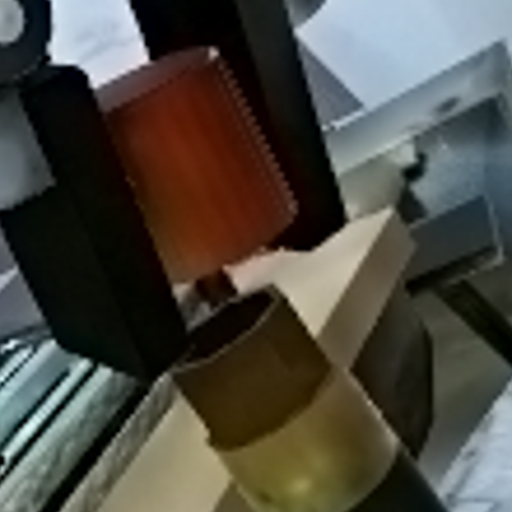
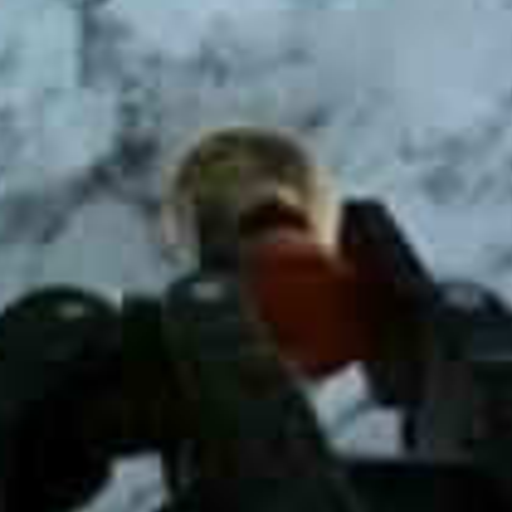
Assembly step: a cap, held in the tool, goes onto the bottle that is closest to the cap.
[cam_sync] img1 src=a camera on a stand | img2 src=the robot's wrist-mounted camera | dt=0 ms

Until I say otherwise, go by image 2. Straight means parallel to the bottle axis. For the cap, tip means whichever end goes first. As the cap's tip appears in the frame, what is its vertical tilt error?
Tip tilted up
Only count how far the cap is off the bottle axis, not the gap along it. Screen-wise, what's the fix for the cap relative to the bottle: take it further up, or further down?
Take it further up on the screen.
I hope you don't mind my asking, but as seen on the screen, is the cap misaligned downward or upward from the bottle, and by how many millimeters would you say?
Downward, 5.7 mm
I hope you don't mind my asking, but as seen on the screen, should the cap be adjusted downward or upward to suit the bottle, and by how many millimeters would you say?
Upward, 5.7 mm
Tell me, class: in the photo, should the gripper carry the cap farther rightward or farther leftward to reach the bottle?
It should carry it farther leftward.
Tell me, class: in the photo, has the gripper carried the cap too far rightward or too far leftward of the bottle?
It has carried it too far rightward.
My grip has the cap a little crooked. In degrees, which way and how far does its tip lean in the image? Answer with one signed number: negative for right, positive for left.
6°
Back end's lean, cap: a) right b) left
a
